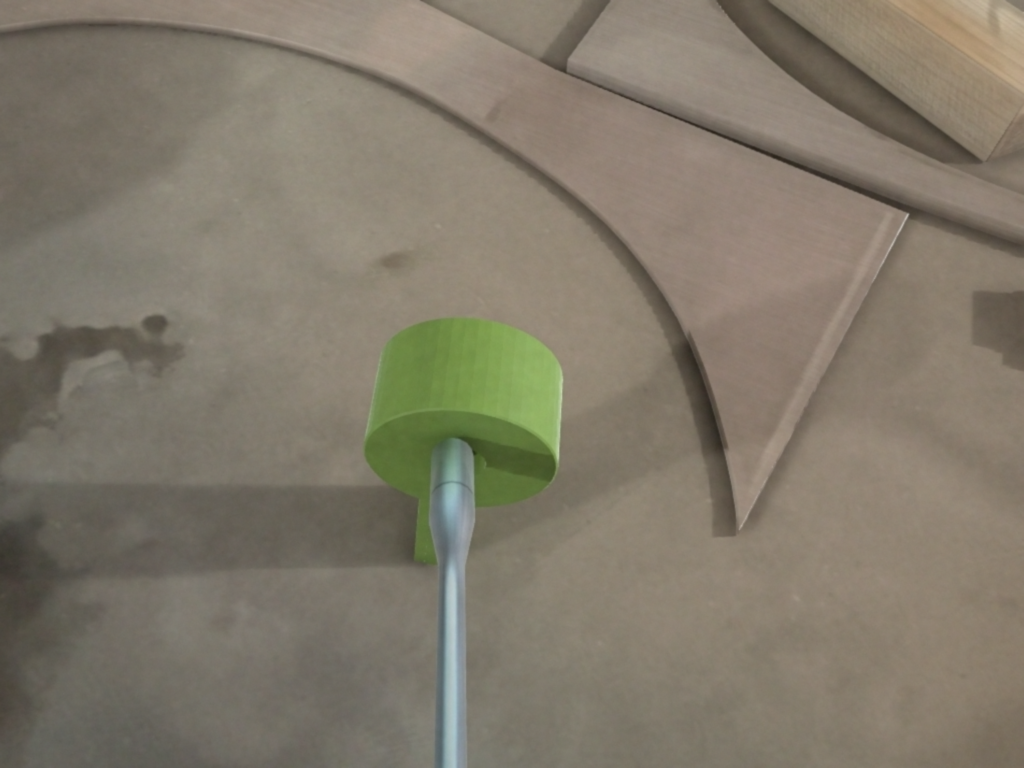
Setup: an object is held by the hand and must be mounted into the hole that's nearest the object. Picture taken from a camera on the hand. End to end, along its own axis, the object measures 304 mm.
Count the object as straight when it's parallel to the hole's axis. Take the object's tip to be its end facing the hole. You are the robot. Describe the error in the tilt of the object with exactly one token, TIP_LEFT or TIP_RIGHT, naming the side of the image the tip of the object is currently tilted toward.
TIP_LEFT
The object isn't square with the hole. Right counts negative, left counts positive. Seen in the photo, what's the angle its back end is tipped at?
-4°
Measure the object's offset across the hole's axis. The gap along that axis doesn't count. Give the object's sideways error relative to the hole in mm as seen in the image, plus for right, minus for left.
-2.8 mm
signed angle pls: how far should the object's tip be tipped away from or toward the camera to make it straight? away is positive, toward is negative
-20°
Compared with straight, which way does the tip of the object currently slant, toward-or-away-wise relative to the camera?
Away from the camera
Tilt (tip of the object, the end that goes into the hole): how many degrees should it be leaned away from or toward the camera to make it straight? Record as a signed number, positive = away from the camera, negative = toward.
-20°
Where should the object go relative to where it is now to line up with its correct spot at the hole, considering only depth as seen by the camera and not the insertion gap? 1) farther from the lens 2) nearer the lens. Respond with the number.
1
